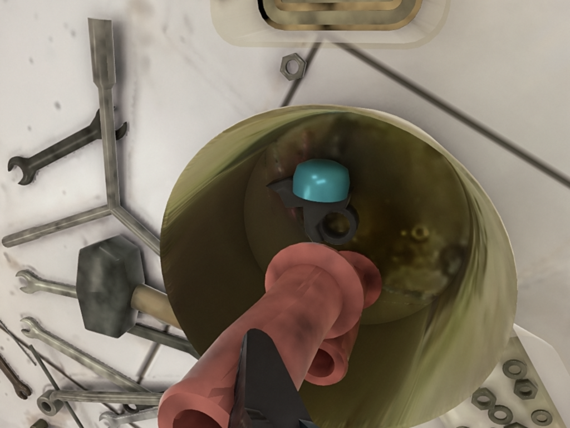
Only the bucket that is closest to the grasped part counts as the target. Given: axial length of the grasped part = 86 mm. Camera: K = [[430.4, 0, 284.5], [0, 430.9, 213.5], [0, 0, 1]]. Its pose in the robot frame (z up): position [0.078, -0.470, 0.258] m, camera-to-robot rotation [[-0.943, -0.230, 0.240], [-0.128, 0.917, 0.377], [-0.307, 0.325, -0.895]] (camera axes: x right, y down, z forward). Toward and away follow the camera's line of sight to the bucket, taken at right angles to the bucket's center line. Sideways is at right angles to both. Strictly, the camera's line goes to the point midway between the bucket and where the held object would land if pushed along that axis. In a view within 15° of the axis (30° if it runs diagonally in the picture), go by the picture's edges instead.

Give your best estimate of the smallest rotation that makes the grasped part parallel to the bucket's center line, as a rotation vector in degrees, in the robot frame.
[-2, -5, 0]
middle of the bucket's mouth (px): [316, 288]
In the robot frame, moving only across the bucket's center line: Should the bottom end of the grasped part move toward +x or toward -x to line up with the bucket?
+x
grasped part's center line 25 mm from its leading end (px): [292, 318]
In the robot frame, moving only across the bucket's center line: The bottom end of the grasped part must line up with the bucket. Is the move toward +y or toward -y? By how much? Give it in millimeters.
8 mm +y
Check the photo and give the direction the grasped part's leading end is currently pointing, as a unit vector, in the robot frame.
[-0.09, 0.04, -1.00]
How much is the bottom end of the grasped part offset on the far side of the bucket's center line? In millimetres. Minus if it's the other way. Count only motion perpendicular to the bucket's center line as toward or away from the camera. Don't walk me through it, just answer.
-8
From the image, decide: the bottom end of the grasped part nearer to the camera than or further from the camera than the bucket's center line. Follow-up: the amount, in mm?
8 mm nearer
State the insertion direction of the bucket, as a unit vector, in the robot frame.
[0.00, 0.00, -1.00]
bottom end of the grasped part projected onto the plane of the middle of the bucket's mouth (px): [321, 274]
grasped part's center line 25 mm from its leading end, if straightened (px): [297, 321]
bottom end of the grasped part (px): [314, 289]
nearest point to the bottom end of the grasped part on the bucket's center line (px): [309, 304]
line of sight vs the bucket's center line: 32°
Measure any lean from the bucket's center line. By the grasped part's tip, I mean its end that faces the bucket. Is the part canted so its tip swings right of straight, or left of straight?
Right
